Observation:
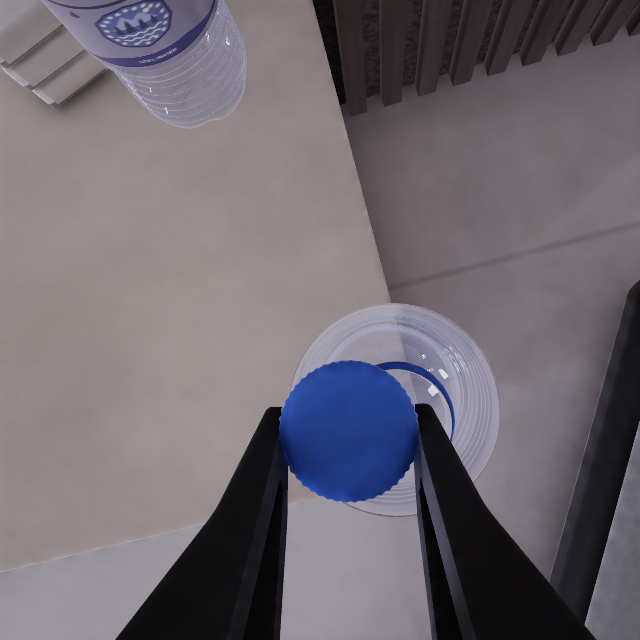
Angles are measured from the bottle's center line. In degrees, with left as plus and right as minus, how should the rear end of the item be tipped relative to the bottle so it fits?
+2°
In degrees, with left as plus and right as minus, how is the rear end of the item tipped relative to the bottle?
-2°
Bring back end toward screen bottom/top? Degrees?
Toward screen bottom, 3°
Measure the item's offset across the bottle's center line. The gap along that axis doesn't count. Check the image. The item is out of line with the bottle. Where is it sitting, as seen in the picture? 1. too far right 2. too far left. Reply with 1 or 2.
2
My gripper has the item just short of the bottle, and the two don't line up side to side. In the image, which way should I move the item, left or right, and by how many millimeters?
Right, 11 mm
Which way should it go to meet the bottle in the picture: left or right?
Right
